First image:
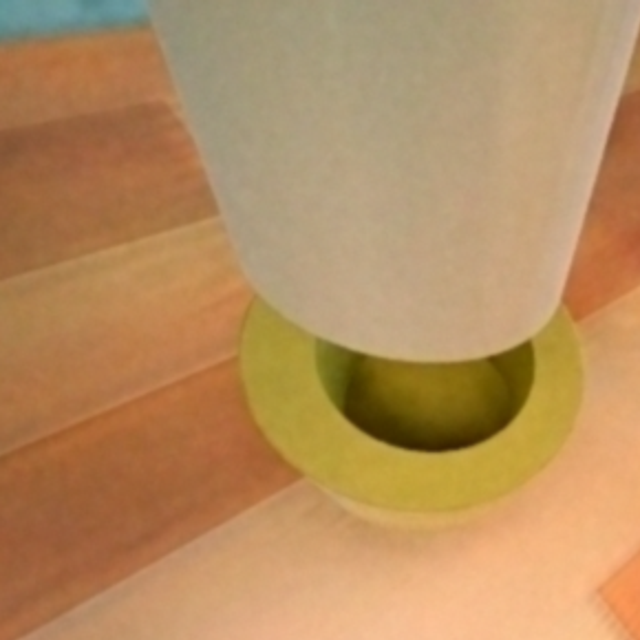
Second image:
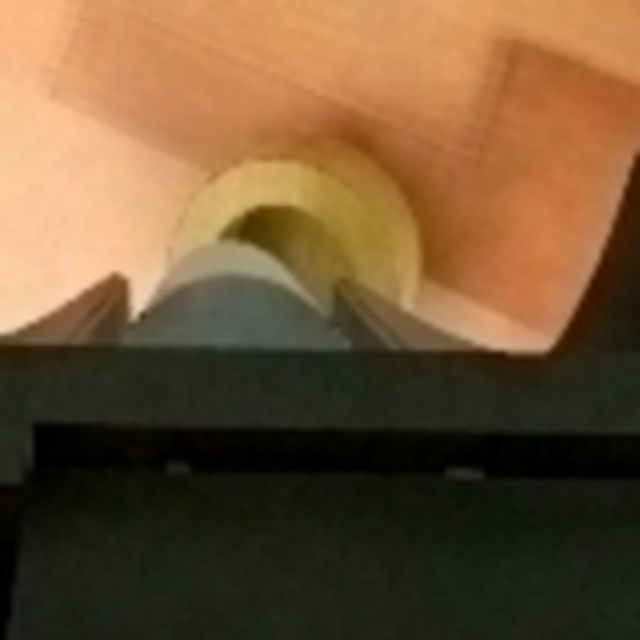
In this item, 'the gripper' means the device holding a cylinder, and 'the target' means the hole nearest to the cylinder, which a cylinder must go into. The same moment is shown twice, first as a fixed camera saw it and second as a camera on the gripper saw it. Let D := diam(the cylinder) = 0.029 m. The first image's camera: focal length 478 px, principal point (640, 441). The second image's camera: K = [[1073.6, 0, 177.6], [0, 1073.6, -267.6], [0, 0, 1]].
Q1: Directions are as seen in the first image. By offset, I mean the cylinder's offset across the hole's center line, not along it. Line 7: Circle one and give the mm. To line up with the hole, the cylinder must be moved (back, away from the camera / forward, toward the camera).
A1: Back, away from the camera, 3 mm
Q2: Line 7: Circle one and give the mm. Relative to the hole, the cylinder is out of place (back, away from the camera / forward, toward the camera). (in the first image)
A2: Forward, toward the camera, 3 mm
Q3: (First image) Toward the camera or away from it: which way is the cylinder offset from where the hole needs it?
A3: Toward
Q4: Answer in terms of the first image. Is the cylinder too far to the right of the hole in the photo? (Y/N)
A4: N
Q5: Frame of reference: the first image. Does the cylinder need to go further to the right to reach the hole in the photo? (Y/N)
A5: Y
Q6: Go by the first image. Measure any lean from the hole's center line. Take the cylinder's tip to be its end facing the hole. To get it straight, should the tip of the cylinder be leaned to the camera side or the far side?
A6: Lean it 17° to the far side.
